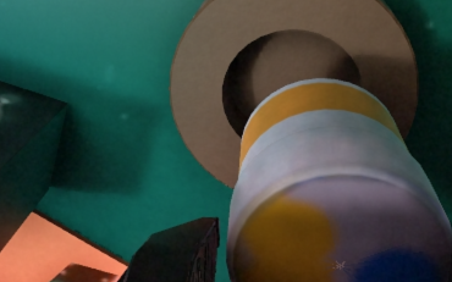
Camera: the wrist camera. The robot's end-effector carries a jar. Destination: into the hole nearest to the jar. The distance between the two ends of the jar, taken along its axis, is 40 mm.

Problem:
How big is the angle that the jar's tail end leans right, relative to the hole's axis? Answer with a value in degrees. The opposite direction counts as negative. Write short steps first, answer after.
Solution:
Leading end at [318, 146]
30 mm back along its center line: [329, 230]
If it were straight, that would be at [326, 224]
The difference has a component of 3.0 px right
At about 6.35 px/mm, that's 3.0 / 6.35 = 0.5 mm
Its tail end leans asin(0.5 / 30) = 1° that way, so its leading end points left
Answer: 1
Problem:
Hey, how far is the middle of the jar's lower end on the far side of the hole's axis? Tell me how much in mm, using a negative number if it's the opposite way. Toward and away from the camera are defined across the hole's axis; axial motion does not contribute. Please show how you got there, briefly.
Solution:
Leading end at [318, 146], hole at [291, 96]
Gap along the axis ≈ 21.8 mm
Pushed straight in, it lands at [315, 108]
Its miss has a component of 13.0 px away from the camera
Scale that way ≈ 4.0 px/mm
Offset = 13.0 / 4.0 = 3.2 mm
Answer: 3.2
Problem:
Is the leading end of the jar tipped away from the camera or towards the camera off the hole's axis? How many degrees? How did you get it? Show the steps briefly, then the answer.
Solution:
If it were straight, the jar would be seen about 25° from end-on
It's seen about 27° from end-on
Its tail end leans 27 - 25 = 2° away from the camera, so its leading end points towards the camera
Answer: 2° towards
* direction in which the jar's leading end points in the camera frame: [0.06, -0.43, 0.90]
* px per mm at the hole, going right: 4.3
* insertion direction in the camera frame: [0.08, -0.40, 0.91]
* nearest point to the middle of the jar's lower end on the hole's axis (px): [291, 133]
